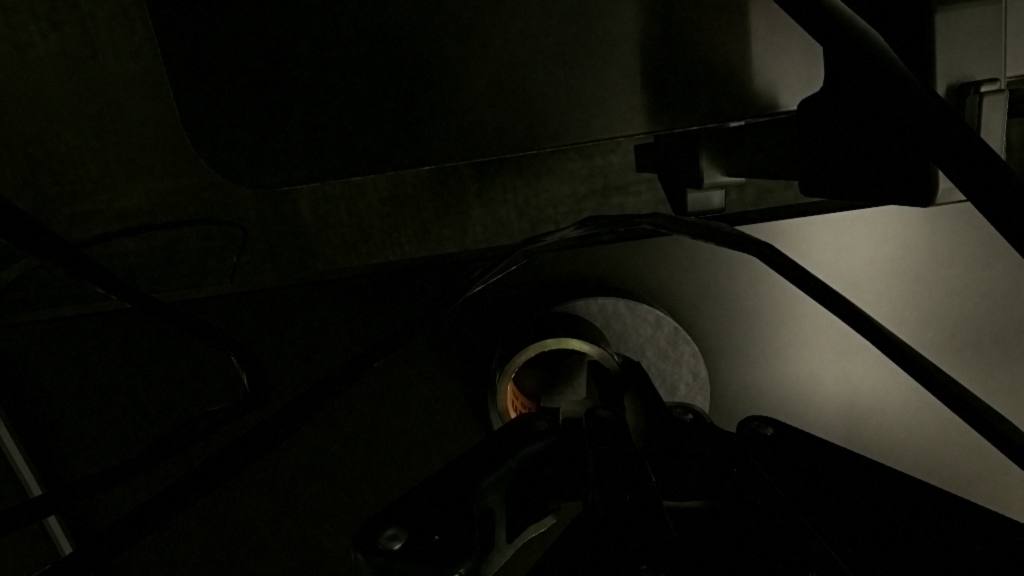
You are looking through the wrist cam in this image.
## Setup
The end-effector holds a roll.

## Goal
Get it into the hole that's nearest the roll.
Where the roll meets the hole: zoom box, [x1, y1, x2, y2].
[340, 200, 690, 550]
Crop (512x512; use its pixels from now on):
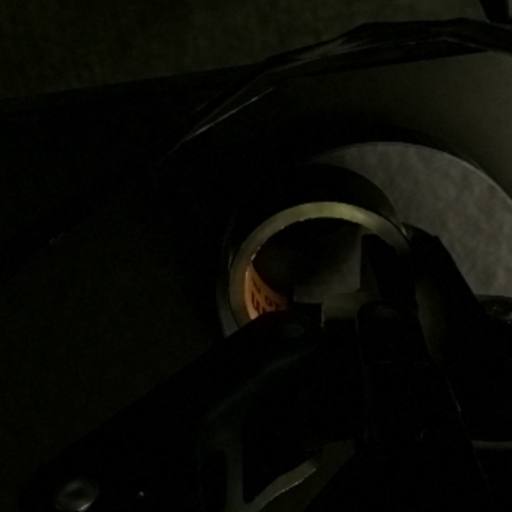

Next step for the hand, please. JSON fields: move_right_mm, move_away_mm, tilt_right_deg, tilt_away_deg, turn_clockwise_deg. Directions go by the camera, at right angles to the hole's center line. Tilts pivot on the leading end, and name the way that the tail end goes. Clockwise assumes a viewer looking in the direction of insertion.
{"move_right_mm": 13.6, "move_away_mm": 21.4, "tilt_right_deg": 0, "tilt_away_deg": -1, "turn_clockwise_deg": 0}
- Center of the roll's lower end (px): [315, 242]
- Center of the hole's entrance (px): [377, 297]
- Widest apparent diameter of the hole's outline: 169 px
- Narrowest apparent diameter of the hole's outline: 149 px
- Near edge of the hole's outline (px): [360, 221]
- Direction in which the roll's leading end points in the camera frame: [0.04, -0.28, 0.96]
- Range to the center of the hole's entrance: 20.0 cm
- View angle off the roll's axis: 26°
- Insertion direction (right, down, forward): [0.03, -0.25, 0.97]
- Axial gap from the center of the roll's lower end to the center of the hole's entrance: 0.2 cm
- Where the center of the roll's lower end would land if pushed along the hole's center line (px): [315, 240]
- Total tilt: 1°
